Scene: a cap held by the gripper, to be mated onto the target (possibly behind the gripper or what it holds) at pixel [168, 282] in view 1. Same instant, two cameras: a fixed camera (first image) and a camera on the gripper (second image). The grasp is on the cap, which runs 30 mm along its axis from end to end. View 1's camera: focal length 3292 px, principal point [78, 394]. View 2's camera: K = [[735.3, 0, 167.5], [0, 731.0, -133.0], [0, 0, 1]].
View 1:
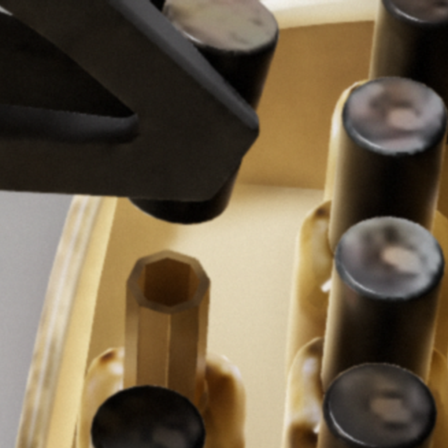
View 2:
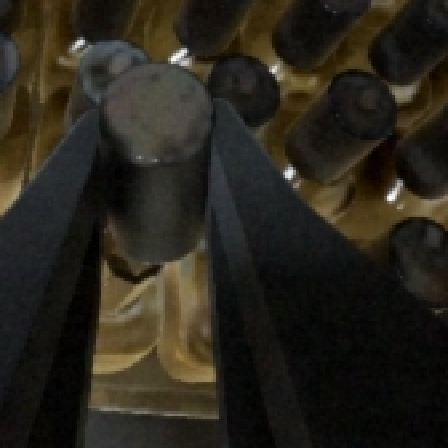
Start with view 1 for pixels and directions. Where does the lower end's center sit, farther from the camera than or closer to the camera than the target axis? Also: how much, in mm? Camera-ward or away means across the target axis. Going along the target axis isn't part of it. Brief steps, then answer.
View 1: lower end at [172, 191], target at [168, 282]
View 2: lower end at [158, 214], target at [134, 246]
Let g be the gap along the axis, d the offset away from view 1's camera, and s the offset to the right in view 1
s ≈ 0.0 mm
In view 1 it looks 12.4 mm out along the axis: 0.63 g + 0.78 d = 12.4
In view 2 it looks 5.8 mm out along the axis: 0.28 g - 0.59 d + 0.75 s = 5.8
Solving: g = 20.1 mm, d = -0.3 mm
Answer: closer, 0.3 mm
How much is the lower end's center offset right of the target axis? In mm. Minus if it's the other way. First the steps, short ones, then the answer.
Lower end at [172, 191], target at [168, 282]
Gap along the axis ≈ 19.9 mm
Pushed straight on, it lands at [168, 282]
Its miss has a component of 0.2 px right
Scale that way ≈ 7.07 px/mm
Offset = 0.2 / 7.07 = 0.0 mm
Answer: 0.0
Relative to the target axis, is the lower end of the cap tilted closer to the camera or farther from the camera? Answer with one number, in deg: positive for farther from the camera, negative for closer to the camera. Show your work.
If it were straight, the cap would be seen about 41° from end-on
It's seen about 53° from end-on
Its rear end leans 53 - 41 = 12° farther from the camera, so its lower end points closer to the camera
Answer: -12
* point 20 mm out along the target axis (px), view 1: [172, 189]
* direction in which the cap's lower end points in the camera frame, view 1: [-0.20, 0.73, 0.65]
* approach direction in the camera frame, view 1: [-0.01, 0.60, 0.80]
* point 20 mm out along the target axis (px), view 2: [157, 214]
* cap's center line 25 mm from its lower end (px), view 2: [156, 126]
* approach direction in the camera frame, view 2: [-0.21, 0.64, 0.74]
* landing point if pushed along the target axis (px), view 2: [135, 246]
